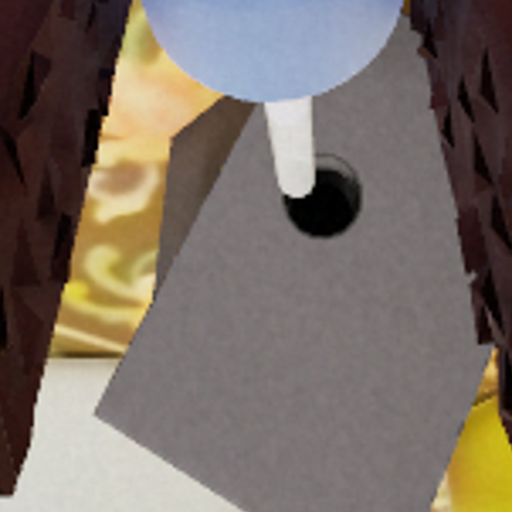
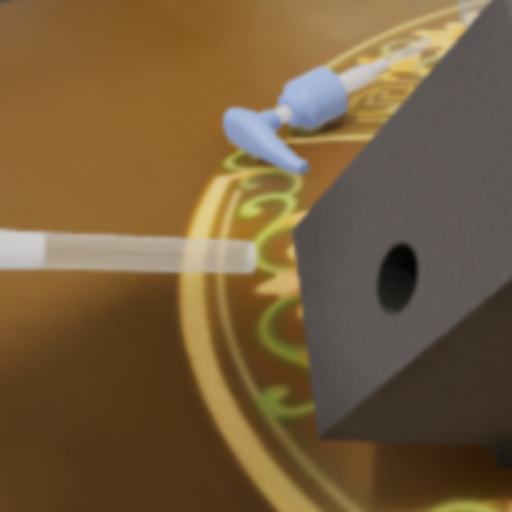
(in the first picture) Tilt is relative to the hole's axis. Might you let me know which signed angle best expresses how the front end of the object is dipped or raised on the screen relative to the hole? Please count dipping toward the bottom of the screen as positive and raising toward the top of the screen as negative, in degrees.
+9°
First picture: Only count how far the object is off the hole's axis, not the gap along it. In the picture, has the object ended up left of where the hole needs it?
Yes
